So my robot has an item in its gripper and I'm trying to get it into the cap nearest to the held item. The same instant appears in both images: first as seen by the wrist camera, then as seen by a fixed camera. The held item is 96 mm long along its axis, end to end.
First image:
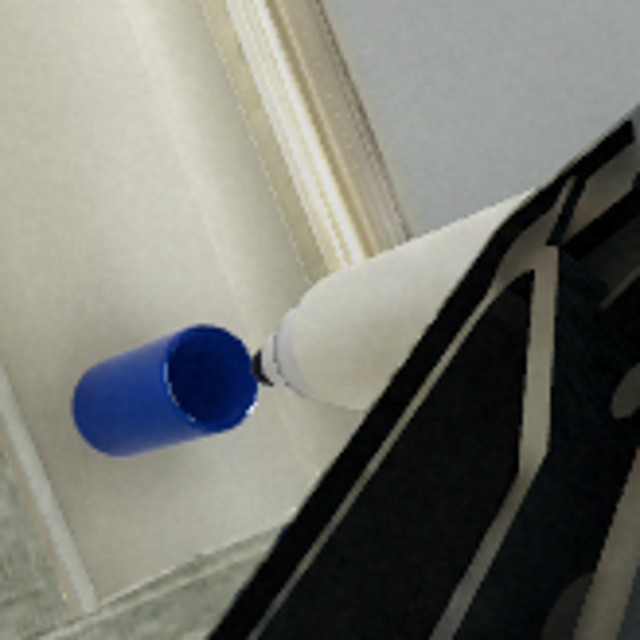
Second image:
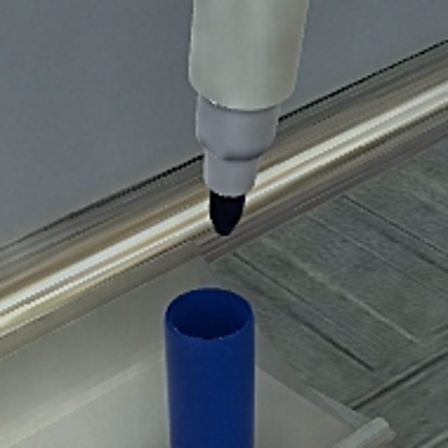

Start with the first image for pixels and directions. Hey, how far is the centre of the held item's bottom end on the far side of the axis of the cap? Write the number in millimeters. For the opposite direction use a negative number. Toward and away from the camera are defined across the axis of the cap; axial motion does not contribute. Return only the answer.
-1.8
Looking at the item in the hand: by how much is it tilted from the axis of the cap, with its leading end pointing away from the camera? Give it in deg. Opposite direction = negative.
8
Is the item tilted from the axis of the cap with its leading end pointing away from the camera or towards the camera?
Away
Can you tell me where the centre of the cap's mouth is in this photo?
(211,377)
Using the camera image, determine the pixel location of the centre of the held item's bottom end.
(258,369)
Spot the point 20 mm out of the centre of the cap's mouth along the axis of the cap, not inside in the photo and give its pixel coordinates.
(318,342)
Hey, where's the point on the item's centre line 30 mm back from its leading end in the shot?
(410,323)
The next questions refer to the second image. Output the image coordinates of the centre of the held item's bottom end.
(223,233)
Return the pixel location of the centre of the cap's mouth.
(208,313)
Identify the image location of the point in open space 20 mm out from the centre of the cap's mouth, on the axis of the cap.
(208,166)
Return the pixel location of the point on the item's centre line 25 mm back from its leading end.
(246,39)
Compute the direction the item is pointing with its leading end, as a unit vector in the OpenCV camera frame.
[-0.08, 0.75, 0.66]
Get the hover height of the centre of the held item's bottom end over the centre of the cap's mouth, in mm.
11.9 mm
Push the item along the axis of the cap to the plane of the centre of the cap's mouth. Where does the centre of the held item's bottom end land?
(222,319)
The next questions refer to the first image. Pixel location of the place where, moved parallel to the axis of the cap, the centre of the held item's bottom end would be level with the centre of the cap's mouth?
(197,389)
